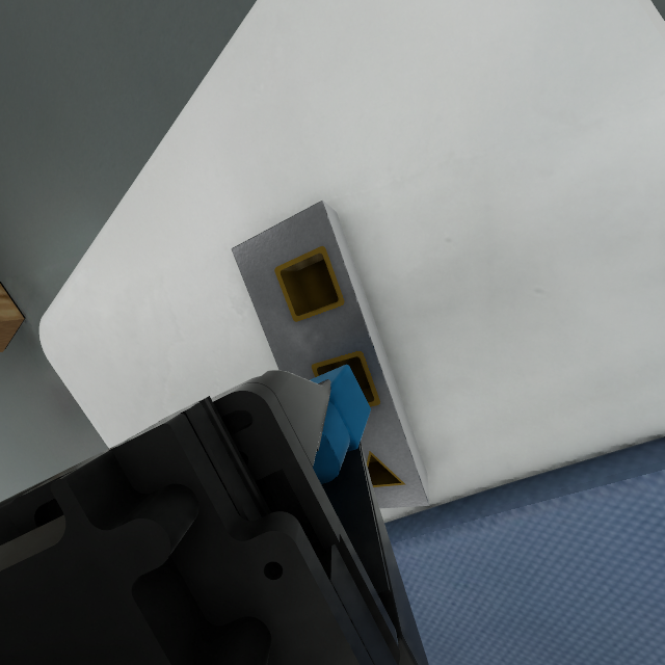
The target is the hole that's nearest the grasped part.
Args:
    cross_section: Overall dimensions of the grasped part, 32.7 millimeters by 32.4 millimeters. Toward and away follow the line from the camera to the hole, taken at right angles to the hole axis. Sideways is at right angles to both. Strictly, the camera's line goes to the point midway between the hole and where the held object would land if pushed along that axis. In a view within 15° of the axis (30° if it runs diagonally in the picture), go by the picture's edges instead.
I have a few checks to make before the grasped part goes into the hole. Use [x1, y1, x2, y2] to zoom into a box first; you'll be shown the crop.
[270, 320, 400, 450]
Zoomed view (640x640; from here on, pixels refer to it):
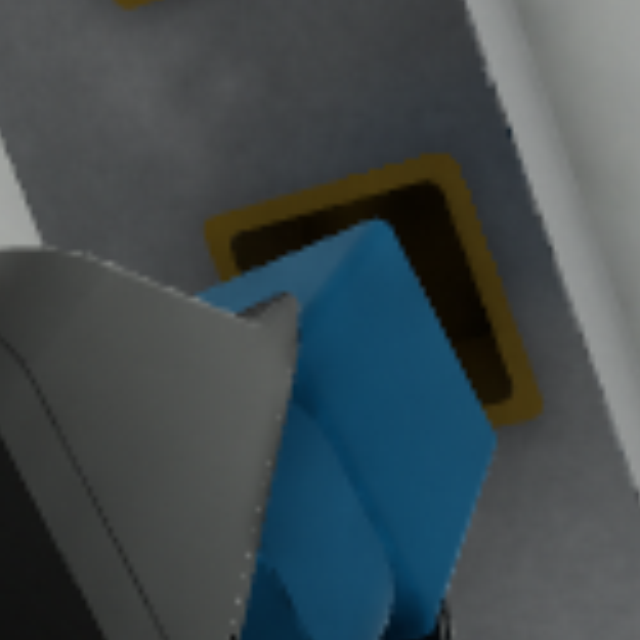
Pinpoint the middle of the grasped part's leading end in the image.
x=332, y=374
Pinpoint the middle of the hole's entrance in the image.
x=368, y=315
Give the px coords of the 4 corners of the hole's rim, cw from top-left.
x=225, y=236, x=437, y=176, x=517, y=399, x=304, y=443
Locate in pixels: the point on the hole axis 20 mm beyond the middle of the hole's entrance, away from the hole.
x=330, y=376
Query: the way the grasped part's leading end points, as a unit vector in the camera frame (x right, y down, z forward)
[0.29, -0.19, 0.94]
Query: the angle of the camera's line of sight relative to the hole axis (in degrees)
27°
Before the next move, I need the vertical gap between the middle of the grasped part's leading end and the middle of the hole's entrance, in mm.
23 mm
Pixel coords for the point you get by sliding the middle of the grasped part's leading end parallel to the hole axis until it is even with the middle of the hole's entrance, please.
x=376, y=302
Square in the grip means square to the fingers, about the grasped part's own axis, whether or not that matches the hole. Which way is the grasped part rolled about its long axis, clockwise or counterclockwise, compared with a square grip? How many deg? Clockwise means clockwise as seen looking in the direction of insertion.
counterclockwise, 1°
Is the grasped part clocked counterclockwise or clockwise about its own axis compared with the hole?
counterclockwise
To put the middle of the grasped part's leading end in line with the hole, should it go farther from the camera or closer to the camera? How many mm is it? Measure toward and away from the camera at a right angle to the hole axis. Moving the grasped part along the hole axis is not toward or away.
farther, 2 mm
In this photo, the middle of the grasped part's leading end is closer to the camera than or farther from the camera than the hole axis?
closer
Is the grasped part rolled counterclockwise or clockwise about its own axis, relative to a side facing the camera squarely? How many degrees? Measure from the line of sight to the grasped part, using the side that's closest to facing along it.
clockwise, 32°
